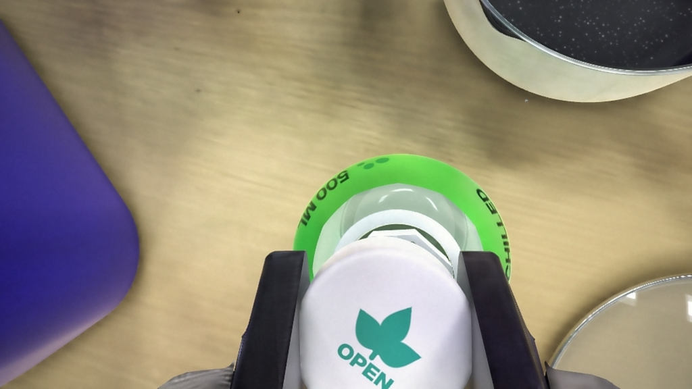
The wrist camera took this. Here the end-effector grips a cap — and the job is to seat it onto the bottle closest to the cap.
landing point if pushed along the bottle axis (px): (383, 309)
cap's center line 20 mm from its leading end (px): (384, 339)
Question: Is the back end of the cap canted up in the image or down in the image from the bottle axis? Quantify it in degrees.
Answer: 0°
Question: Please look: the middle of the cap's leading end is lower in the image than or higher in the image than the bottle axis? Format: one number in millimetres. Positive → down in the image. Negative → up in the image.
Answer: 3.3
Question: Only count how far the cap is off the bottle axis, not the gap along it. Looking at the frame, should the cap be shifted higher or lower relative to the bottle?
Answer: Higher
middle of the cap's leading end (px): (382, 312)
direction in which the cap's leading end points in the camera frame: [0.05, 0.00, 1.00]
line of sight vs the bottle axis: 10°
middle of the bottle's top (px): (395, 293)
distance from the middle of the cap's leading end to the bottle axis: 4.1 mm
